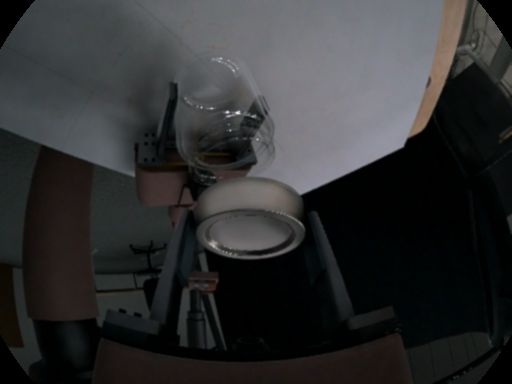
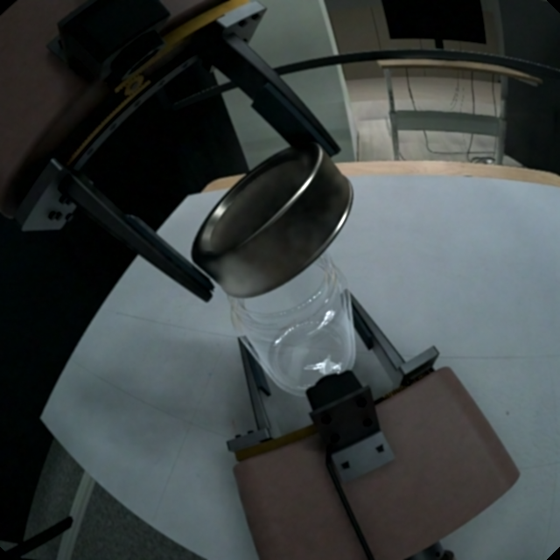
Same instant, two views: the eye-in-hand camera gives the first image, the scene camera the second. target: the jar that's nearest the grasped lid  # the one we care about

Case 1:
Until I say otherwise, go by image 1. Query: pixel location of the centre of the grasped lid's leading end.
(250, 213)
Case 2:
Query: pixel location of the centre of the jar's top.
(233, 166)
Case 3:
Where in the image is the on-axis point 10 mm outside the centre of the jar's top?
(237, 178)
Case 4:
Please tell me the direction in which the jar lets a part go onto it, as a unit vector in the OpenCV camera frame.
[-0.27, -0.89, 0.37]
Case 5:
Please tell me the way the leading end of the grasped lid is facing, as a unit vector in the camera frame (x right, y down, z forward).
[-0.02, -0.78, 0.63]
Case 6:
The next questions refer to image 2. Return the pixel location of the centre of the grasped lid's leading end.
(279, 228)
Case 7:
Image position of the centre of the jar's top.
(276, 271)
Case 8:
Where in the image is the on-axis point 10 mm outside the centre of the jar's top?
(271, 258)
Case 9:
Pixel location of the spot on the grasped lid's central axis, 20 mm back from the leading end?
(249, 196)
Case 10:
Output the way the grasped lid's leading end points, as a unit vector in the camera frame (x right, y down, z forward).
[0.61, 0.56, 0.56]
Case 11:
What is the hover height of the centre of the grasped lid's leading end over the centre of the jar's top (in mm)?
31.8 mm
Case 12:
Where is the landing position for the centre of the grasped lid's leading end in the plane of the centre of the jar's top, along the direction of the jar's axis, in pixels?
(296, 276)
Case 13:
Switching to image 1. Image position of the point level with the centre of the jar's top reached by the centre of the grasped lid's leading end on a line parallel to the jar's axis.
(238, 173)
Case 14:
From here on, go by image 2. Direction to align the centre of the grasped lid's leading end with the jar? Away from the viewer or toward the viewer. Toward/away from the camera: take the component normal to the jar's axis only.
away
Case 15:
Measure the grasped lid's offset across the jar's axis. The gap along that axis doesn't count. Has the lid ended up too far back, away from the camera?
No
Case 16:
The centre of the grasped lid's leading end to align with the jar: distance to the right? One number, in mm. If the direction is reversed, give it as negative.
-8.7
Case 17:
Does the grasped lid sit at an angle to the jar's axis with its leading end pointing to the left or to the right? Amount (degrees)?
right, 21 degrees
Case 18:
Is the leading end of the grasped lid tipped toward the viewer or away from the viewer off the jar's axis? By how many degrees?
toward, 7 degrees
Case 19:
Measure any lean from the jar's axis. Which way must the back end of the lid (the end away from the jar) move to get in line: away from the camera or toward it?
Toward it
